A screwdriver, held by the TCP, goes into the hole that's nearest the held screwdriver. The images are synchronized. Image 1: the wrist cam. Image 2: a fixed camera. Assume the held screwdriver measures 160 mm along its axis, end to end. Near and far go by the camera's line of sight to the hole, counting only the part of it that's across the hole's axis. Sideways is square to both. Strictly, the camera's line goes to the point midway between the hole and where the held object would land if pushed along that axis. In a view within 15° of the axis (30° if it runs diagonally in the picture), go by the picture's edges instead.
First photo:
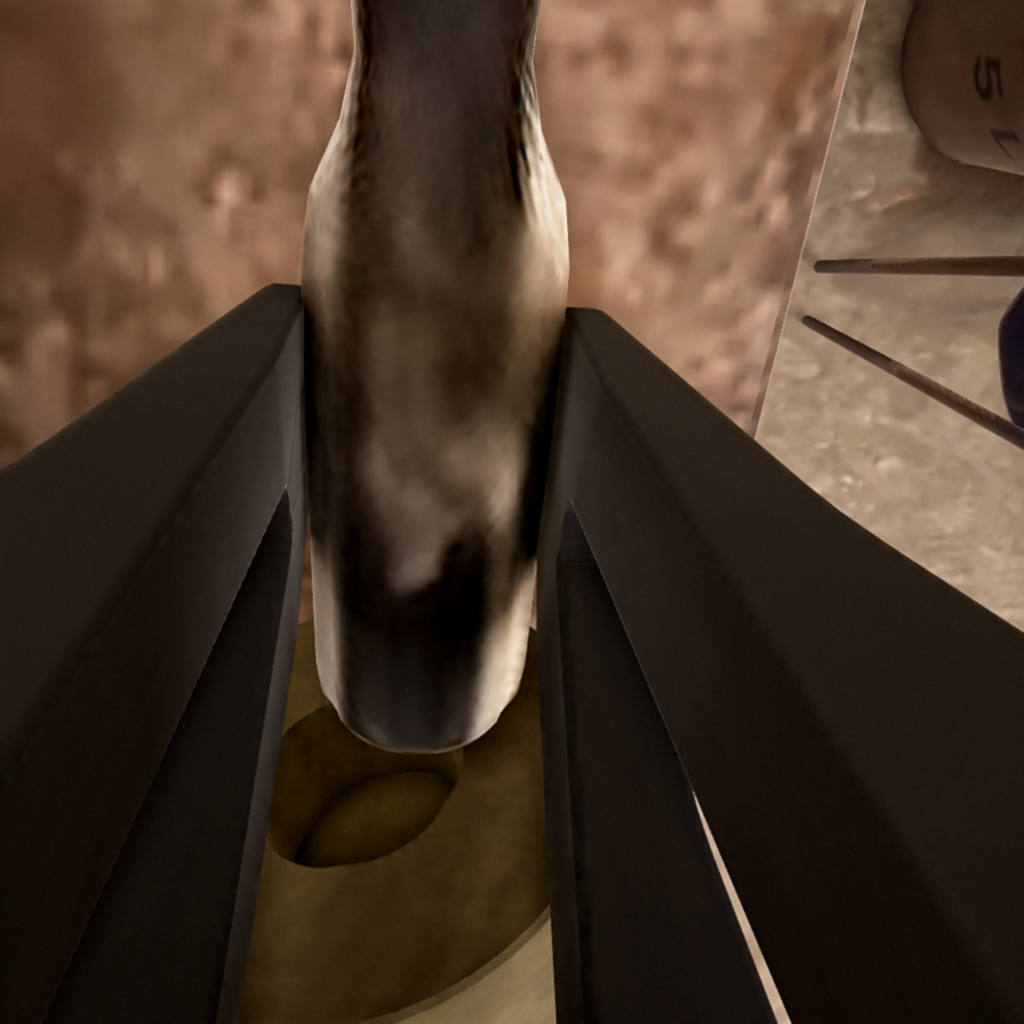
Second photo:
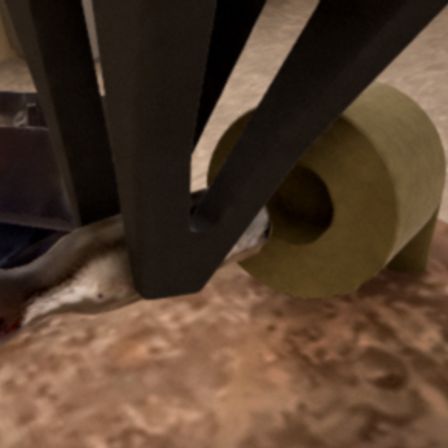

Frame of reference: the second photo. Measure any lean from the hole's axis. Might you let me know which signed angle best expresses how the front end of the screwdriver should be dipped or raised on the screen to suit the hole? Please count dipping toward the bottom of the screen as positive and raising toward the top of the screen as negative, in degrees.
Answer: -8.0°
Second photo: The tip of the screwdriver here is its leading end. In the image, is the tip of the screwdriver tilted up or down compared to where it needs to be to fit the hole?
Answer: down
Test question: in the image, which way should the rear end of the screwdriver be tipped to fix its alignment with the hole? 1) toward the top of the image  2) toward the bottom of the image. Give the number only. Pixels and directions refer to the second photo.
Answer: 2
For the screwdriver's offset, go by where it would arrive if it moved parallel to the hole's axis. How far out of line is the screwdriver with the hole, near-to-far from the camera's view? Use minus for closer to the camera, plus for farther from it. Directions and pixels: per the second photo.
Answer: +7.0 mm
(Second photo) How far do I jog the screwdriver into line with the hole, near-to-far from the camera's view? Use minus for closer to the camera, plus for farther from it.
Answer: -7.0 mm
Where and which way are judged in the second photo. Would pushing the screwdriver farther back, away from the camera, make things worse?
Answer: Yes
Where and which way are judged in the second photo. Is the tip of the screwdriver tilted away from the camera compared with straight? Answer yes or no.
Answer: no
